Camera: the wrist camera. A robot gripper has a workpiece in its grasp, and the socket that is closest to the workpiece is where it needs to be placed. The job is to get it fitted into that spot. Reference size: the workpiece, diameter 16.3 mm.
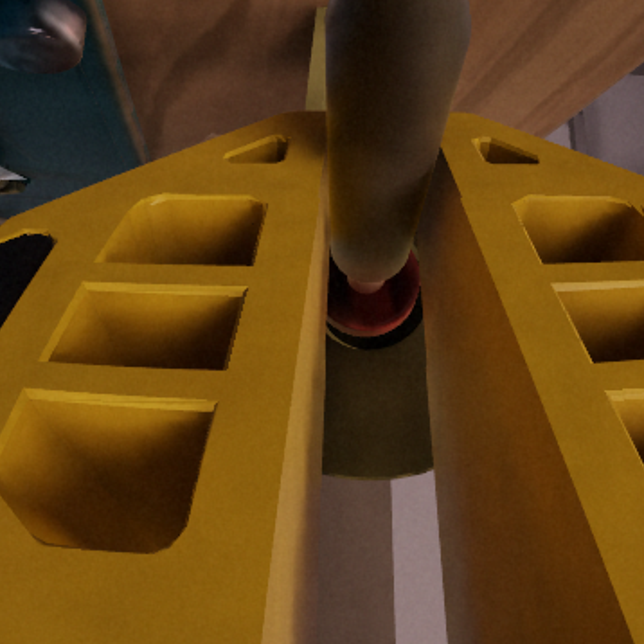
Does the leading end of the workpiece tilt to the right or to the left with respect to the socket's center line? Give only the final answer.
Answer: Left
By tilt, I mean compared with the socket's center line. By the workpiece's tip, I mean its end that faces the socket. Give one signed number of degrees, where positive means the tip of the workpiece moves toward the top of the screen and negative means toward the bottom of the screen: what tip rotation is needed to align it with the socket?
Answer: 10
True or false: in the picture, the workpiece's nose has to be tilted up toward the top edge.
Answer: True
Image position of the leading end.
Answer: [364, 287]
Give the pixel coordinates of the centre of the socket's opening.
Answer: [368, 287]
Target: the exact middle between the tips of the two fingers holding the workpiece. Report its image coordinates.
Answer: [374, 148]
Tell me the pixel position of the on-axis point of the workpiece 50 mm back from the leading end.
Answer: [382, 145]
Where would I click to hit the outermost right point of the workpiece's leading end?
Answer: [417, 288]
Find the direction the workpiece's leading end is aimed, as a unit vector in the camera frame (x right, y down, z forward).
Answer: [-0.07, 0.43, 0.90]
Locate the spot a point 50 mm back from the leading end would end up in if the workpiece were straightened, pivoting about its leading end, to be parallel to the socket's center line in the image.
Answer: [329, 233]
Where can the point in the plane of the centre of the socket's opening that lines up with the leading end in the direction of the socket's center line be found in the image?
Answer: [366, 289]
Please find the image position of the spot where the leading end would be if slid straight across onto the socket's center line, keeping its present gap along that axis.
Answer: [367, 285]
